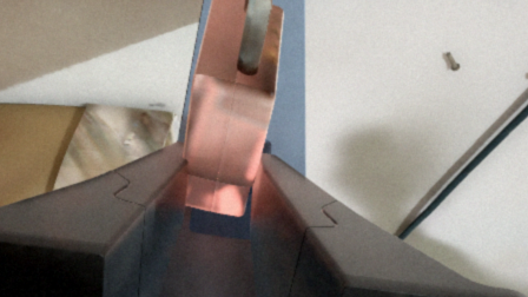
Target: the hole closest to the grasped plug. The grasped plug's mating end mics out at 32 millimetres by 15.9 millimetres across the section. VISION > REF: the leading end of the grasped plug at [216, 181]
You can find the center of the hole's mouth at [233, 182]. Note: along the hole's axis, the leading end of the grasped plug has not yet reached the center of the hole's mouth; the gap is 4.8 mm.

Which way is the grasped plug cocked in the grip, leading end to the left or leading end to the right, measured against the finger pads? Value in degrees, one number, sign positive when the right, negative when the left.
-2
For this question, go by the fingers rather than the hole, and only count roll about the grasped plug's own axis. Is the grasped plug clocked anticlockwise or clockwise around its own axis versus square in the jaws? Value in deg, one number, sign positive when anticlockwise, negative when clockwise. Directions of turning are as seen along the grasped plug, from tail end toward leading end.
-2
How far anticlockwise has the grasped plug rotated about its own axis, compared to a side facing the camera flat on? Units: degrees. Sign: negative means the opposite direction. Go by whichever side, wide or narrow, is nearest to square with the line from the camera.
1
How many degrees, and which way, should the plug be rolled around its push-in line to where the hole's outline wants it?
2° counterclockwise.
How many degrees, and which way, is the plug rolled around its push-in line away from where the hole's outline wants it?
2° clockwise.
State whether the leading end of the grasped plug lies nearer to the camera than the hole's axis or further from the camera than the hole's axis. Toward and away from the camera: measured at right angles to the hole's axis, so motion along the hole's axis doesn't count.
Nearer
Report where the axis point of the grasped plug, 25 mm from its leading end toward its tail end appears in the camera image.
[232, 106]
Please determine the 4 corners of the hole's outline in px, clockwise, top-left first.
[203, 129], [272, 140], [267, 243], [188, 231]
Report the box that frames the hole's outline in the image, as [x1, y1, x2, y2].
[188, 129, 272, 243]
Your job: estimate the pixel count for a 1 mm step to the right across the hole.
3.9
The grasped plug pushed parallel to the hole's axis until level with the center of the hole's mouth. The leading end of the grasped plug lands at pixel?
[214, 194]
